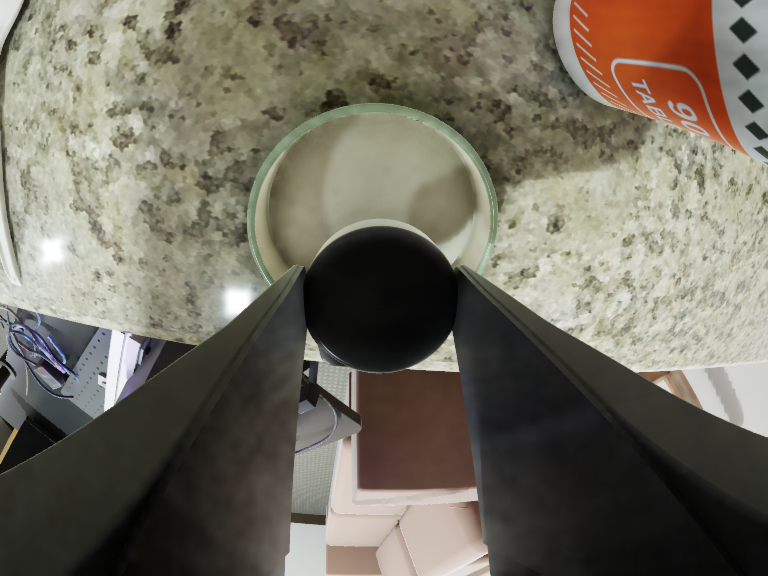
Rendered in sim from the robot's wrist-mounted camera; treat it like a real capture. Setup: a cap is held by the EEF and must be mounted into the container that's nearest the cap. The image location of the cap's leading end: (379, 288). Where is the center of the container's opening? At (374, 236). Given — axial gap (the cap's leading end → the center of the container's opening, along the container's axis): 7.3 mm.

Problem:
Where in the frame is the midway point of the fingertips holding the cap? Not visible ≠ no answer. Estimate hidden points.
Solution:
(375, 274)

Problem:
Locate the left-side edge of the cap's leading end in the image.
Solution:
(309, 295)

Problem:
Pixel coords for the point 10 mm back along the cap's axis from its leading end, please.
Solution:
(380, 302)

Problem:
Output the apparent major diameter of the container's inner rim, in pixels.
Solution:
239 px

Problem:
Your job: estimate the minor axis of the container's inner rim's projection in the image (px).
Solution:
216 px

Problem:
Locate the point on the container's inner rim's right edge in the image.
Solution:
(492, 227)

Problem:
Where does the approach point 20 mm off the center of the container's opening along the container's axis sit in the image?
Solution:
(377, 273)

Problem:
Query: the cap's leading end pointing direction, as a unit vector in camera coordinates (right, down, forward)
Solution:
[-0.04, -0.35, 0.93]

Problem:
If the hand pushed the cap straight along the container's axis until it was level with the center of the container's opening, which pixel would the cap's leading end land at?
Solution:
(378, 274)

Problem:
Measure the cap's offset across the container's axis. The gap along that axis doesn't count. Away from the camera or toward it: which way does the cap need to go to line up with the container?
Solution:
toward

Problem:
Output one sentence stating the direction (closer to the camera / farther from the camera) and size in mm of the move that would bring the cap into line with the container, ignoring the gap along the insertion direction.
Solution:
Move it 12.9 mm closer to the camera.

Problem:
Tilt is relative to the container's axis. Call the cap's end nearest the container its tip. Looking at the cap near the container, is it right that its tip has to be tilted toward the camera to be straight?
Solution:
Yes

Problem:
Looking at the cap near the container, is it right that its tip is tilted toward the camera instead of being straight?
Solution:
No
